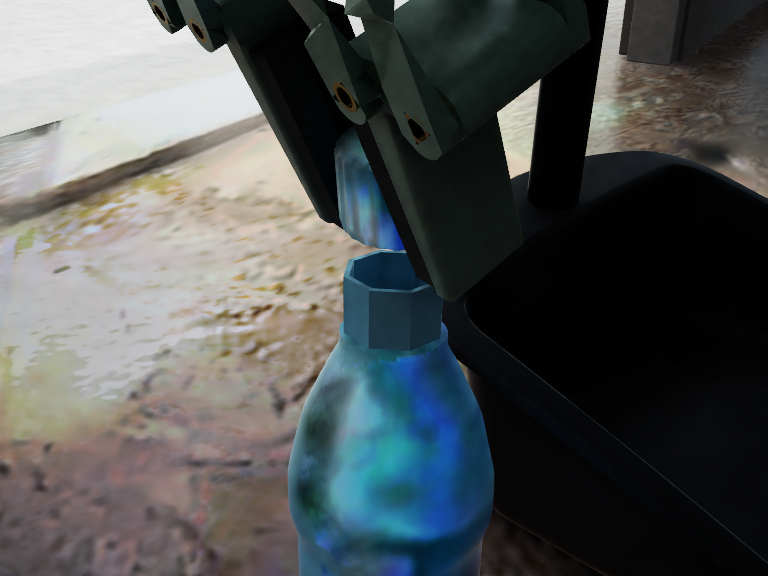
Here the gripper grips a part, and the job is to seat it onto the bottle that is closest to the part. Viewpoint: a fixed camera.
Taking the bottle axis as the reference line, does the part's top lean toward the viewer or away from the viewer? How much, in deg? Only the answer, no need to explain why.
toward, 7°
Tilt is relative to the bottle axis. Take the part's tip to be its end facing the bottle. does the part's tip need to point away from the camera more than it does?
no
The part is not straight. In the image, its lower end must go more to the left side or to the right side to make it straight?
left
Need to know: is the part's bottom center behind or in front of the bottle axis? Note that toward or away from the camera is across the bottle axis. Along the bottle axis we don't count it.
in front
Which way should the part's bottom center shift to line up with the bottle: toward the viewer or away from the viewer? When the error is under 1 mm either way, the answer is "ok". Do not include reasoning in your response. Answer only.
away
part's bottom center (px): [408, 216]
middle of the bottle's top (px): [394, 270]
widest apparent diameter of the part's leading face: 137 px
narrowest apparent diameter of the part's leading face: 65 px
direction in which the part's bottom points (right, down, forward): [0.06, 0.84, 0.54]
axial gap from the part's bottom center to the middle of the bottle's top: 18.5 mm
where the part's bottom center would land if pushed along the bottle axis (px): [406, 288]
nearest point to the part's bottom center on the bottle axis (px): [396, 201]
